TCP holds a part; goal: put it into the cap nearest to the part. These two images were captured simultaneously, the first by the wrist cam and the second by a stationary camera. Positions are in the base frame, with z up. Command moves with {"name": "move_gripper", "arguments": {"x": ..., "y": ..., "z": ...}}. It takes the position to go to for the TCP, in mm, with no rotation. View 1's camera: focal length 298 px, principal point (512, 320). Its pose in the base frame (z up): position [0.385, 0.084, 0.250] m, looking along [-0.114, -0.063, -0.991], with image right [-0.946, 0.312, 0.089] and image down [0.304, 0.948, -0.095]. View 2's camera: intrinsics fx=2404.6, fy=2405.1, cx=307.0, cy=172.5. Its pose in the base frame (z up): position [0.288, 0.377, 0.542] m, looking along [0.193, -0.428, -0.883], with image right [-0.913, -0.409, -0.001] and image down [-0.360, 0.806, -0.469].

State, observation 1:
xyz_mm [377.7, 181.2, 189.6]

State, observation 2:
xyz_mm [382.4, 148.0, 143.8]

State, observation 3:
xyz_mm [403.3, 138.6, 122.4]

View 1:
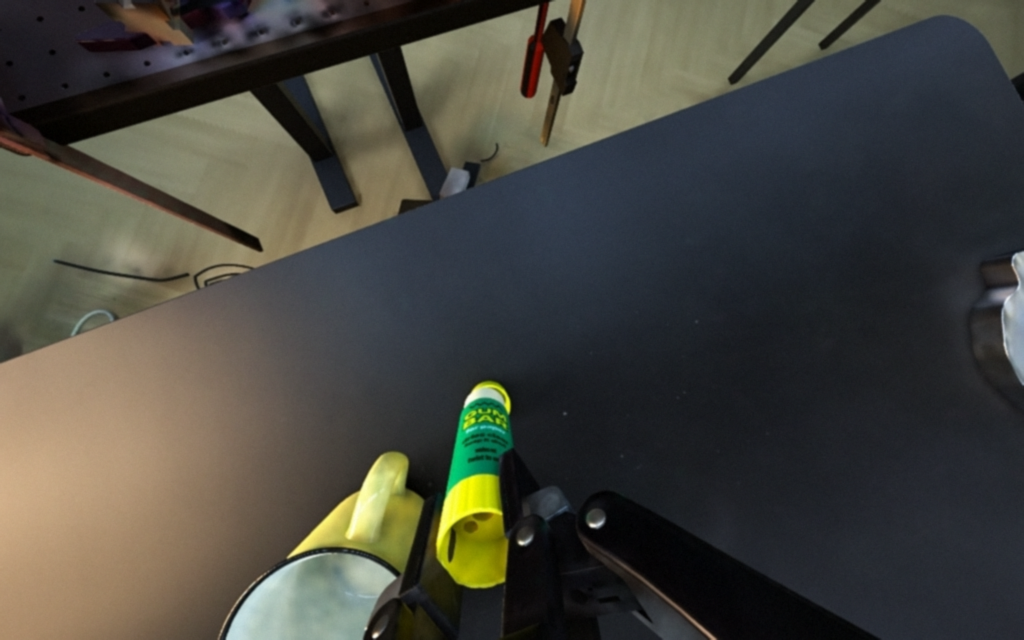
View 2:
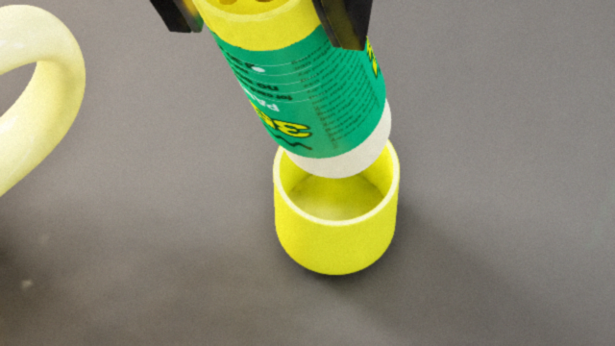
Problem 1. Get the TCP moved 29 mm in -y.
{"name": "move_gripper", "arguments": {"x": 403.3, "y": 109.6, "z": 122.4}}
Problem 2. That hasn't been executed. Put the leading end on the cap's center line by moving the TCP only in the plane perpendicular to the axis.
{"name": "move_gripper", "arguments": {"x": 401.6, "y": 143.2, "z": 122.4}}
